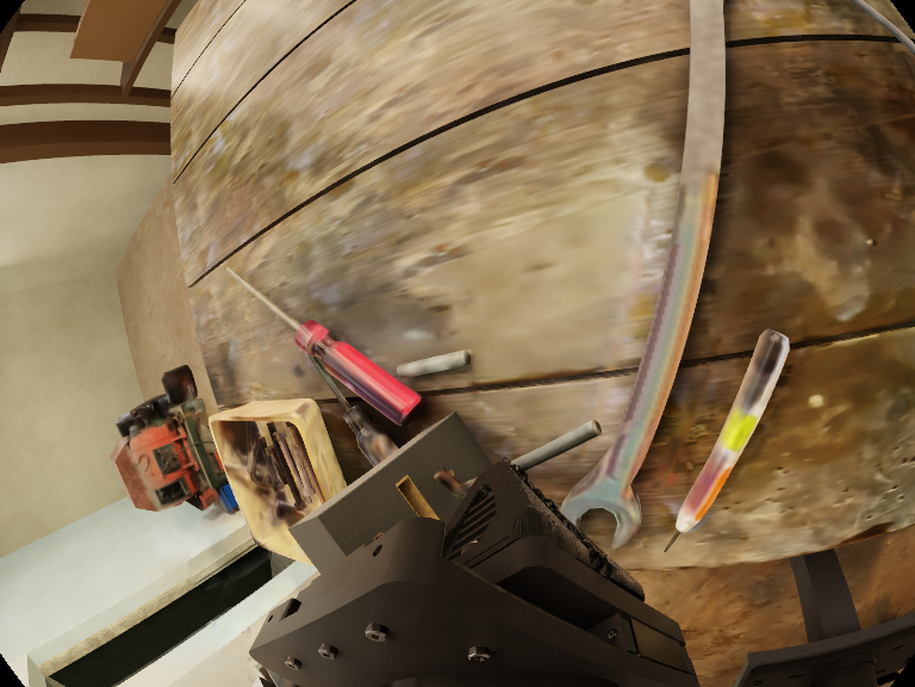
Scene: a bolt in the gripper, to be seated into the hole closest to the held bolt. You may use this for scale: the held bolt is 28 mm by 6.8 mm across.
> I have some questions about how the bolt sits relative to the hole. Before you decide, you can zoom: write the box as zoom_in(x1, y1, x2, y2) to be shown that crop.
zoom_in(360, 280, 740, 660)
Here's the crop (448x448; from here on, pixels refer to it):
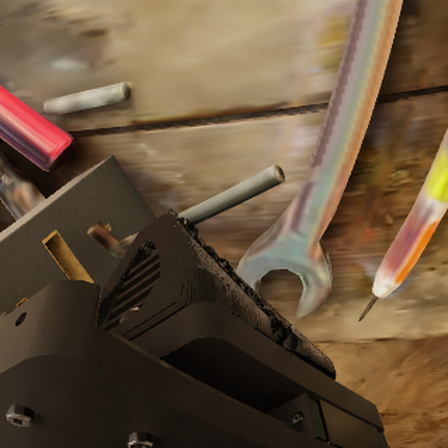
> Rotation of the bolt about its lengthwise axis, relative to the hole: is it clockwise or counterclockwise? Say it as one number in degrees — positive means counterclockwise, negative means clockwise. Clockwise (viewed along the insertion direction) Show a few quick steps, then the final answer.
Across its leading end, its midline runs from [88, 229] to [138, 271]
Matched to the hole, that would run from [92, 223] to [134, 277]
So it's rolled about 15° counterclockwise
So: 15
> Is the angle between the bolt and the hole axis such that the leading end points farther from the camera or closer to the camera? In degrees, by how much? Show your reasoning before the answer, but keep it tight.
If it were straight, the bolt would be seen about 48° from end-on
It's seen about 40° from end-on
Its back end leans 48 - 40 = 8° closer to the camera, so its leading end points farther from the camera
So: Farther, 8°
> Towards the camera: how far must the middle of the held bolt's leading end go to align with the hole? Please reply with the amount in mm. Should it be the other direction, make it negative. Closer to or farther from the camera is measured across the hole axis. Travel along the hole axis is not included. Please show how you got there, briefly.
Leading end at [113, 251], hole at [71, 267]
Gap along the axis ≈ 18.6 mm
Pushed straight in, it lands at [83, 263]
Its miss has a component of 12.7 px farther from the camera
Scale that way ≈ 1.74 px/mm
Offset = 12.7 / 1.74 = 7.3 mm
So: 7.3
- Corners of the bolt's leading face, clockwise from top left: [91, 224], [140, 266], [135, 276], [85, 234]
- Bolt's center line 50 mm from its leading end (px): [205, 210]
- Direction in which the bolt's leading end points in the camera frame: [-0.59, 0.52, 0.61]
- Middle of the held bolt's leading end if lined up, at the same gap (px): [101, 255]
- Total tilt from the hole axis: 7°
